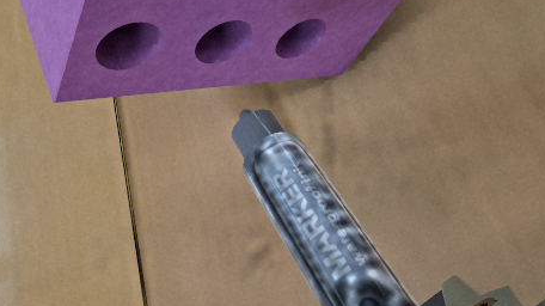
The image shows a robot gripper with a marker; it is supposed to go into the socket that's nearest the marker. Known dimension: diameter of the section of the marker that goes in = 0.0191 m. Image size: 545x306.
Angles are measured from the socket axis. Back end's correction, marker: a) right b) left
b

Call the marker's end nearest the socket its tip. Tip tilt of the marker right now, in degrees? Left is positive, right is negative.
+4.0°

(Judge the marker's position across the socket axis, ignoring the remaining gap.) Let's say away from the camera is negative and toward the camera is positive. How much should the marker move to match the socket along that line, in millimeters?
-3 mm

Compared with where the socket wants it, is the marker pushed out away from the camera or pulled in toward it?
Pulled in

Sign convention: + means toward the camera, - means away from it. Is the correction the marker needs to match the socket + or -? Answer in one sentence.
The correction is -.

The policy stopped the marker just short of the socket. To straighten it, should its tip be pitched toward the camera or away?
Its tip should be pitched toward the camera.

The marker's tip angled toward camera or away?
away

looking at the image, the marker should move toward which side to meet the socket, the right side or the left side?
the right side

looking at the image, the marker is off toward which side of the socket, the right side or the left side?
the left side
